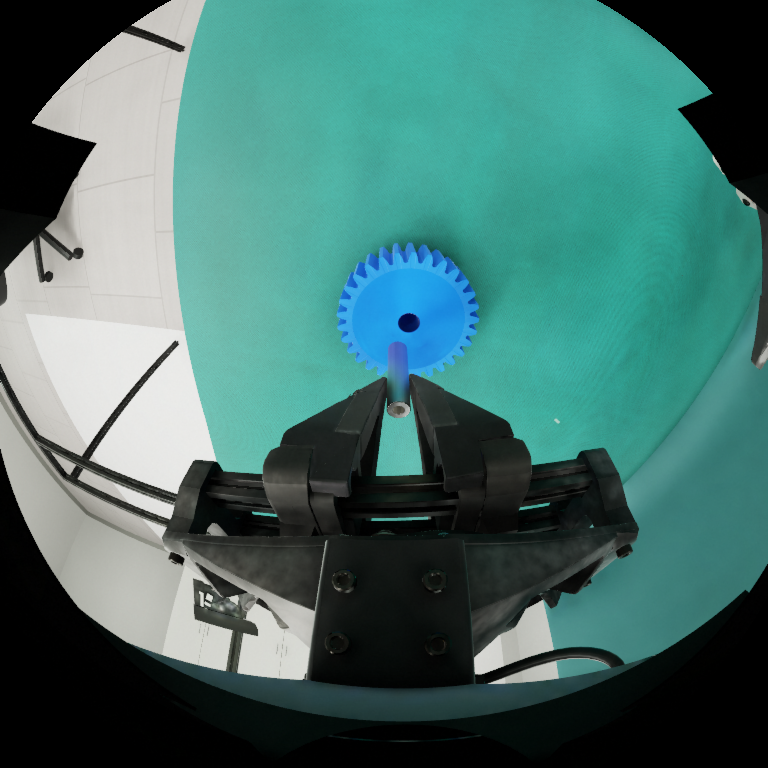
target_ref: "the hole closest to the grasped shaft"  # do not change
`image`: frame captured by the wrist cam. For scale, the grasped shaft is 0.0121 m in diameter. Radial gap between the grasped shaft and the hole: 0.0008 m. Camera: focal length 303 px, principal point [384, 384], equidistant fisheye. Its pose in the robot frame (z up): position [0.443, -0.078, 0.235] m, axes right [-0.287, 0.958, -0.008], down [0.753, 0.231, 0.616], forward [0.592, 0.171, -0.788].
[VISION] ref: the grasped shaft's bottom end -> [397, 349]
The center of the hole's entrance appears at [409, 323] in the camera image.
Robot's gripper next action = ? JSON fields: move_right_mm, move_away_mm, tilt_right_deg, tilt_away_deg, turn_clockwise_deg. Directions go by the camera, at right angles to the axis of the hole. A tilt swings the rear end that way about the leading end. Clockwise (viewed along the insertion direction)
{"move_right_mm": 9.1, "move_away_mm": -7.6, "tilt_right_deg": 1, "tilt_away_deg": -3, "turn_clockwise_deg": 0}

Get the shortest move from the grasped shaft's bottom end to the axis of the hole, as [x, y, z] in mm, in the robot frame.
[-10.6, 5.3, 0.0]

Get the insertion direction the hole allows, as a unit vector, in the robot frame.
[0.00, 0.00, -1.00]

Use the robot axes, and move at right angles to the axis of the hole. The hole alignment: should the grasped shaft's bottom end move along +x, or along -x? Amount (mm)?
10.6 mm -x

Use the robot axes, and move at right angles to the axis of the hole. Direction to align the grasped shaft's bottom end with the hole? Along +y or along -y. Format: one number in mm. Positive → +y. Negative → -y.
5.3
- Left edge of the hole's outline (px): [398, 324]
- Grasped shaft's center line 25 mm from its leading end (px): [398, 374]
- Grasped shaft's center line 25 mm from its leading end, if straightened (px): [398, 372]
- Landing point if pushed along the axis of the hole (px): [396, 334]
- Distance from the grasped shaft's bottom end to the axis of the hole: 11.8 mm
